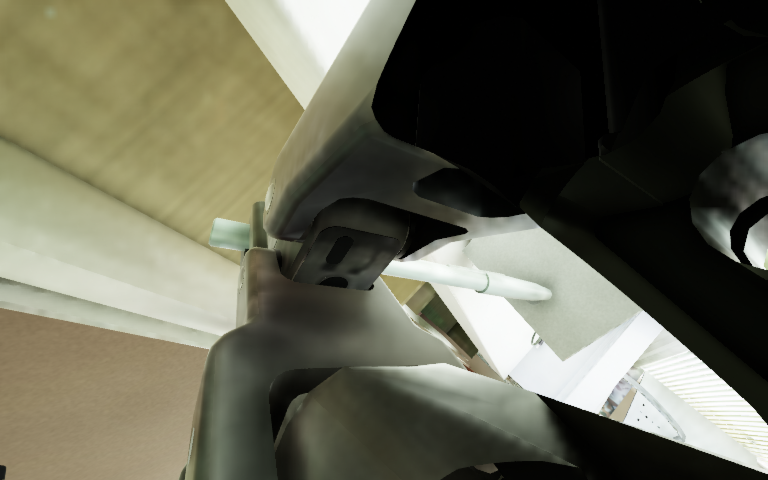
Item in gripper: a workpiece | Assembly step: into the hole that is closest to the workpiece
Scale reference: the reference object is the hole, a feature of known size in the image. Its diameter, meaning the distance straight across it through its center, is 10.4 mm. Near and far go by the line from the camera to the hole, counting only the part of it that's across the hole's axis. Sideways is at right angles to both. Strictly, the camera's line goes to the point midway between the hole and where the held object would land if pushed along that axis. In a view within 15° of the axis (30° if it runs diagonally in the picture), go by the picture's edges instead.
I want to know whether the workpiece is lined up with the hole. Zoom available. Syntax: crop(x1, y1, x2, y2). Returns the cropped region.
crop(510, 270, 610, 370)
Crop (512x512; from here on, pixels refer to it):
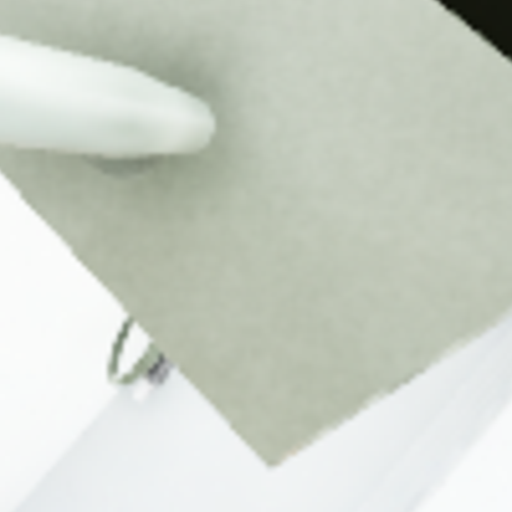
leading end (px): (185, 124)
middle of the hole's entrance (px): (118, 129)
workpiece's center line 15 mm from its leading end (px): (96, 107)
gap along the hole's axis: 1.9 mm
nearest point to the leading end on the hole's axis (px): (112, 132)
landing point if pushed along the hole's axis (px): (191, 121)

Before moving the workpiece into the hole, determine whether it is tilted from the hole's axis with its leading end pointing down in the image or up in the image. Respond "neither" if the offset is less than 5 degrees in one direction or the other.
down

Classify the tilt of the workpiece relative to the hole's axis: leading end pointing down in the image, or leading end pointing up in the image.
down

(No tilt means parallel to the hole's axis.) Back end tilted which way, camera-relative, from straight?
Away from the camera.

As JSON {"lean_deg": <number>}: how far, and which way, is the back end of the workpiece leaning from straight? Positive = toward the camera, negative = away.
{"lean_deg": -7.3}

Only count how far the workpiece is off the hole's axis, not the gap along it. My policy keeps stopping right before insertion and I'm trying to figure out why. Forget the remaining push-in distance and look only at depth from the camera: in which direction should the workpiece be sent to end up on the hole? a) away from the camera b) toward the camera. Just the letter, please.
a
